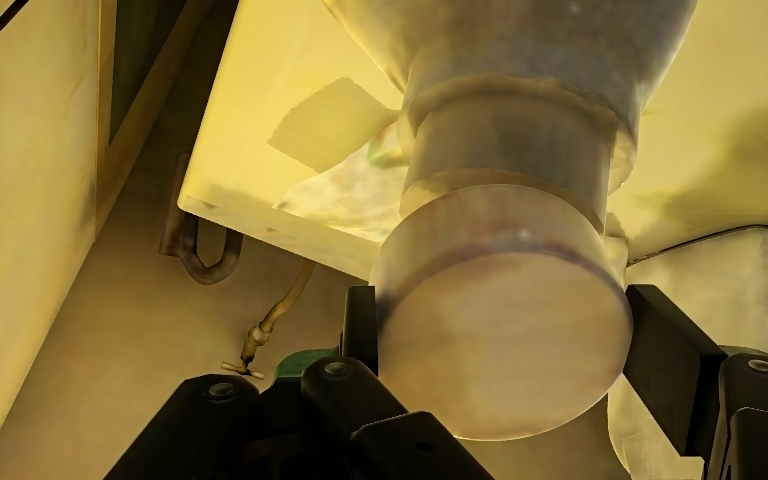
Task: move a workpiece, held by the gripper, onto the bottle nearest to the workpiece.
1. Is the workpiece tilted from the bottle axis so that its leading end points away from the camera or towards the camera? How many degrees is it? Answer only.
29° away
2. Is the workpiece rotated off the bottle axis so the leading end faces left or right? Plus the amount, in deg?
14° left
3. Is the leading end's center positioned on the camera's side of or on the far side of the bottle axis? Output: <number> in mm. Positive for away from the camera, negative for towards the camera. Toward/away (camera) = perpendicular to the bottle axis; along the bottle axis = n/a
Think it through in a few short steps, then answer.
Leading end at [486, 285], bottle at [497, 227]
Gap along the axis ≈ 17.4 mm
Pushed straight on, it lands at [496, 228]
Its miss has a component of 0.6 px away from the camera
Scale that way ≈ 1.81 px/mm
Offset = 0.6 / 1.81 = 0.3 mm
=> +0.3
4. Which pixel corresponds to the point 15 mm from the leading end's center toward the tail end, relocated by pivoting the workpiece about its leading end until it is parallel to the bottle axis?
[477, 338]
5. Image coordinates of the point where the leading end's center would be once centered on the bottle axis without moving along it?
[487, 284]
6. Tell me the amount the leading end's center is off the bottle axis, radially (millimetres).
0.4
